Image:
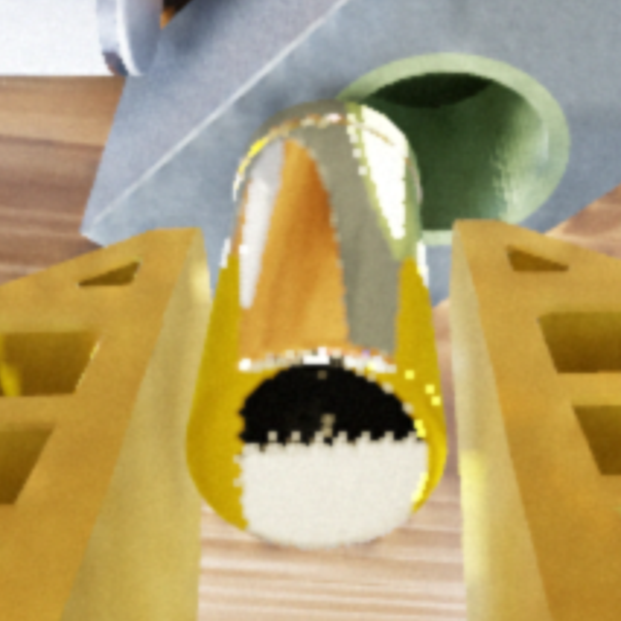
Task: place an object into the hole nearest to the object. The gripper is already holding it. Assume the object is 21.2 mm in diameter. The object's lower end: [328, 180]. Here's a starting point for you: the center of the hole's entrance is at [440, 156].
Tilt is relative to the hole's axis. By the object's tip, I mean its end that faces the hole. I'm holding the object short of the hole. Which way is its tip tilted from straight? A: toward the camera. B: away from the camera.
B
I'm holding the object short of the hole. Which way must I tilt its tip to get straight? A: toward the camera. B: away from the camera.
A
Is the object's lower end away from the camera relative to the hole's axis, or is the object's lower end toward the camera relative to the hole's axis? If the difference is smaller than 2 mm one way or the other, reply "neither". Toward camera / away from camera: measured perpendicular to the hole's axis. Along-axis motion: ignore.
neither
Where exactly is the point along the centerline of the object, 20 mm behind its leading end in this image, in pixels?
[324, 288]
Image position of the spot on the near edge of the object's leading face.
[322, 99]
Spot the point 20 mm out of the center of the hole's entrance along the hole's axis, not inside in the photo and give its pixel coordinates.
[454, 288]
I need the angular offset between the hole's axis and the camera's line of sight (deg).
43 degrees
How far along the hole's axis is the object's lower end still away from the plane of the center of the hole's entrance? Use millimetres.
4.3 mm
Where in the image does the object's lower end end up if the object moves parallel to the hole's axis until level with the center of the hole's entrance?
[328, 155]
